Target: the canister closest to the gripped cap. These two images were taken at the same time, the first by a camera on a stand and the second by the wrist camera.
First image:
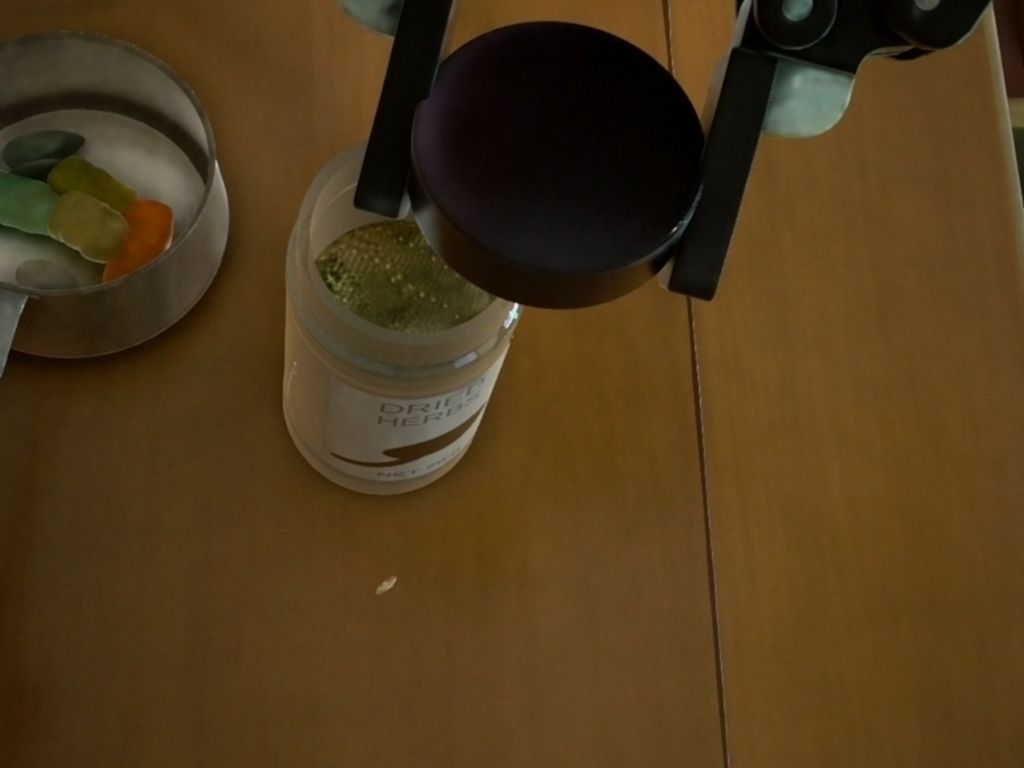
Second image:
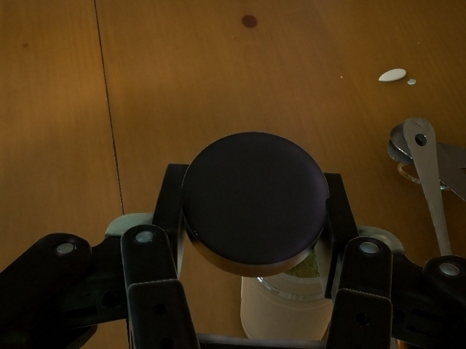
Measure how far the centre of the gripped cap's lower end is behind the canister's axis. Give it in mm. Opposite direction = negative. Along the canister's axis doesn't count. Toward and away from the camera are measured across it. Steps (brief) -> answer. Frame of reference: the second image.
The second image: lower end at (253, 210), canister at (303, 232)
The first image: lower end at (549, 183), canister at (414, 236)
Let g be the gap along the axis, d the offset away from the second image's camera, and s the offset to the right in the second image
s ≈ -17.6 mm
In the second image it looks 2.9 mm out along the axis: 0.48 g + 0.87 d + 0.08 s = 2.9
In the first image it looks 12.1 mm out along the axis: 0.42 g - 0.89 d + 0.2 s = 12.1
Solving: g = 22.0 mm, d = -7.2 mm
Final answer: -7.2

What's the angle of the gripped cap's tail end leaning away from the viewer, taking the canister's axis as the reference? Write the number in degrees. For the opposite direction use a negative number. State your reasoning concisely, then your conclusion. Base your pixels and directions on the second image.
If it were straight, the gripped cap would be seen about 30° from end-on
It's seen about 25° from end-on
Its tail end leans 30 - 25 = 5° toward the viewer, so its lower end points away from the viewer
Final answer: -5

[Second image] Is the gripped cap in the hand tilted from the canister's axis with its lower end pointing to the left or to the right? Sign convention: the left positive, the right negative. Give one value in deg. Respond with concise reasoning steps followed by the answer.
Lower end at (253, 210)
10 mm back along its center line: (255, 195)
If it were straight, that would be at (254, 193)
The difference has a component of 1.4 px to the right
At about 3.36 px/mm, that's 1.4 / 3.36 = 0.4 mm
Its tail end leans asin(0.4 / 10) = 2° that way, so its lower end points to the left
Final answer: 2

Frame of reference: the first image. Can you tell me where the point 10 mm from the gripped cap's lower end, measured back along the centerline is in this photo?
(559, 147)

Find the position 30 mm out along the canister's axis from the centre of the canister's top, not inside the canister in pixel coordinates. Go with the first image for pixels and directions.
(431, 152)

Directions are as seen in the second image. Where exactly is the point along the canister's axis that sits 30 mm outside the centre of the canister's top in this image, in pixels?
(314, 186)

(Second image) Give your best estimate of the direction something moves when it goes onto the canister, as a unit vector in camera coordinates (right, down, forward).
[0.00, 0.56, 0.83]

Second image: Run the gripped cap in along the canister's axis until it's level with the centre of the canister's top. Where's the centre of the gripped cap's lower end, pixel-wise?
(250, 241)

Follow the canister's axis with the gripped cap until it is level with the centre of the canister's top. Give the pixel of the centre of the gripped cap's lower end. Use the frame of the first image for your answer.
(528, 241)
